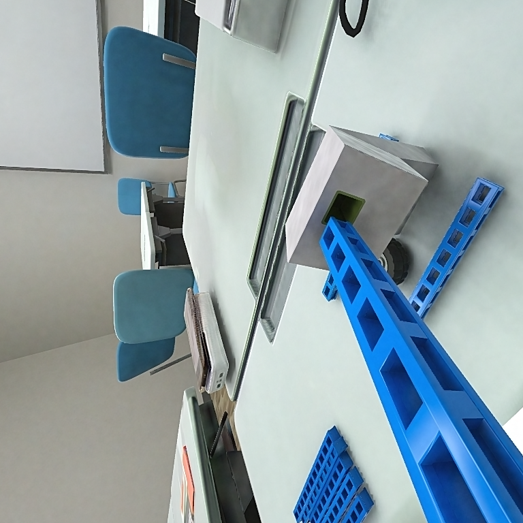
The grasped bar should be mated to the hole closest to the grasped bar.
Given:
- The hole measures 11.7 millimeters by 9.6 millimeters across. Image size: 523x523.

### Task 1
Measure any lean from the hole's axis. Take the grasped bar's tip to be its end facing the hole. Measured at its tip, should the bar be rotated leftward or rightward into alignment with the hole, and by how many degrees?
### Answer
Rightward, 5.3°
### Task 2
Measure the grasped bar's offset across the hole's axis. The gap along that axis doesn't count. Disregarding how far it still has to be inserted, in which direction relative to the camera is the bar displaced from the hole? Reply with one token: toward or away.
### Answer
away
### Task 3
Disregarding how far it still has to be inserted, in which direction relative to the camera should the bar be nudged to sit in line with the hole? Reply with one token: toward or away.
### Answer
toward
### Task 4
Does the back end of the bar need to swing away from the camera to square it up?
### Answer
Yes
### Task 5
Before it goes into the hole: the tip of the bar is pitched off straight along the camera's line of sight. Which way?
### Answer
Away from the lens
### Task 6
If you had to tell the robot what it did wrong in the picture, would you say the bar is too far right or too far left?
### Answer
I'd say it's too far left.
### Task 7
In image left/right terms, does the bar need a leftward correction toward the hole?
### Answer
No
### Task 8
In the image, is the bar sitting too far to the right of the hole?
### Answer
No
